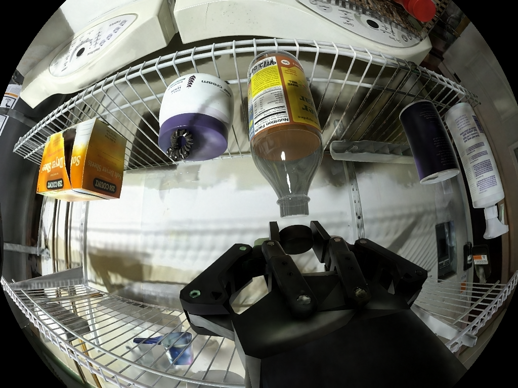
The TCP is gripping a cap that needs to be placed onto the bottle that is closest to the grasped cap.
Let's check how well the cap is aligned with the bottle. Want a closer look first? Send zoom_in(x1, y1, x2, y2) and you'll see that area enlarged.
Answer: zoom_in(240, 190, 340, 290)
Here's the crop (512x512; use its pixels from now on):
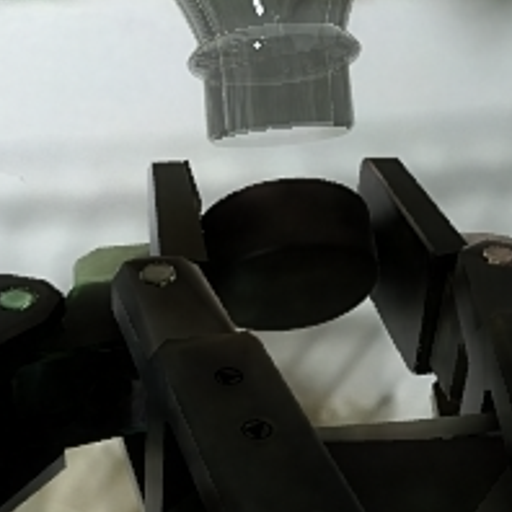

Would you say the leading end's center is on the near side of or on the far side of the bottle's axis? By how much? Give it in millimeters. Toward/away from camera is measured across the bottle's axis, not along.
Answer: Unclear from this view: probably between 0 mm and 14 mm to the far side. A closer look or another angle would help.

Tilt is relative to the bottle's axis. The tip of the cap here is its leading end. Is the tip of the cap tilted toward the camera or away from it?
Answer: away

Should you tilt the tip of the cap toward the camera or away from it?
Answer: toward

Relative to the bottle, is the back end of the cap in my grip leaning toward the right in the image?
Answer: Yes

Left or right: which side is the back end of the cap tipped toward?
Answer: Right
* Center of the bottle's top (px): (280, 138)
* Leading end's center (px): (281, 228)
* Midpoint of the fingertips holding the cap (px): (273, 209)
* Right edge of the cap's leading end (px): (369, 216)
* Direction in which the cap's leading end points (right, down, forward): [-0.01, -0.70, 0.71]
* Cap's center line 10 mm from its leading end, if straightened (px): (285, 286)
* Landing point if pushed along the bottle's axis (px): (276, 144)
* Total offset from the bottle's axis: 7 mm
